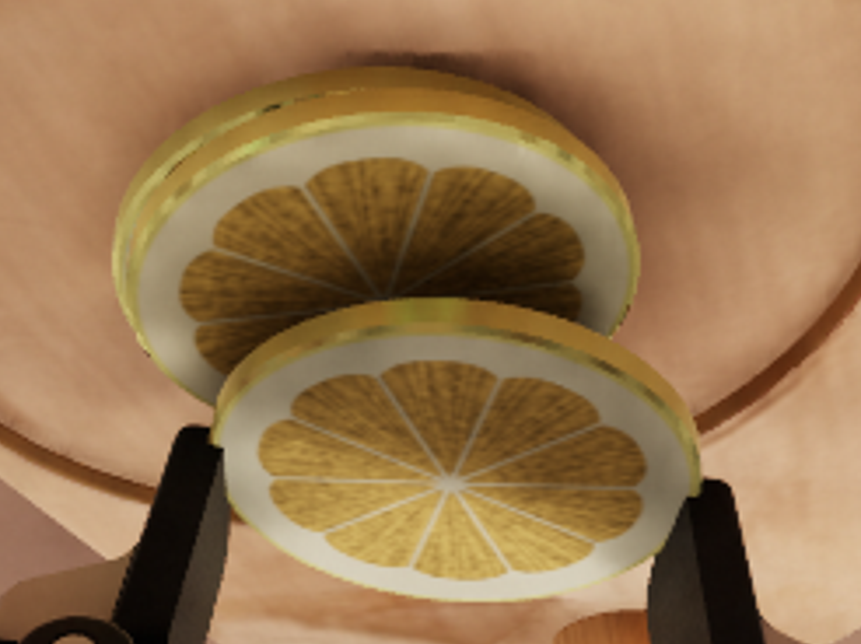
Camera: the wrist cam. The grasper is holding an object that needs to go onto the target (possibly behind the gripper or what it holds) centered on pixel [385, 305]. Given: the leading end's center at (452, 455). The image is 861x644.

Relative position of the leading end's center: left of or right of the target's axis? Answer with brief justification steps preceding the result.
Leading end at (452, 455), target at (385, 305)
Gap along the axis ≈ 10.0 mm
Pushed straight on, it lands at (445, 387)
Its miss has a component of 51.3 px right
Scale that way ≈ 8.41 px/mm
Offset = 51.3 / 8.41 = 6.1 mm
Answer: Right
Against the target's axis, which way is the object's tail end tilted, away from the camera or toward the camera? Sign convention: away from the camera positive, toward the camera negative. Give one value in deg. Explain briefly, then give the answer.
Leading end at (452, 455)
10 mm back along its center line: (446, 526)
If it were straight, that would be at (461, 528)
The difference has a component of 2.2 px toward the camera
At about 4.15 px/mm, that's 2.2 / 4.15 = 0.5 mm
Its tail end leans asin(0.5 / 10) = 3° that way, so its leading end points away from the camera
Answer: -3
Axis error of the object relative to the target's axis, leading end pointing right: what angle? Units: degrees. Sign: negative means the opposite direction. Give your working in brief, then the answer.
Leading end at (452, 455)
10 mm back along its center line: (446, 526)
If it were straight, that would be at (461, 528)
The difference has a component of 14.3 px left
At about 8.62 px/mm, that's 14.3 / 8.62 = 1.7 mm
Its tail end leans asin(1.7 / 10) = 10° that way, so its leading end points right
Answer: +10
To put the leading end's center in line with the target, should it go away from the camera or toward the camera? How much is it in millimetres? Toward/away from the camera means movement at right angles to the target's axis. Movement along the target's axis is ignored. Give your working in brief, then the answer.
Leading end at (452, 455), target at (385, 305)
Gap along the axis ≈ 10.0 mm
Pushed straight on, it lands at (445, 387)
Its miss has a component of 87.1 px away from the camera
Scale that way ≈ 5.0 px/mm
Offset = 87.1 / 5.0 = 17.4 mm
Answer: Toward, 17.4 mm
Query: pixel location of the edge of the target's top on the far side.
(402, 442)
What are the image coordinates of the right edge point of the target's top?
(642, 278)
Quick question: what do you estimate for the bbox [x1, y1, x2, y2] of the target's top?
[128, 115, 640, 444]
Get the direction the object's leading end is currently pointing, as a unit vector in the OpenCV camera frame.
[0.10, -0.81, 0.58]
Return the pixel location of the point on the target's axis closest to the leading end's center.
(391, 377)
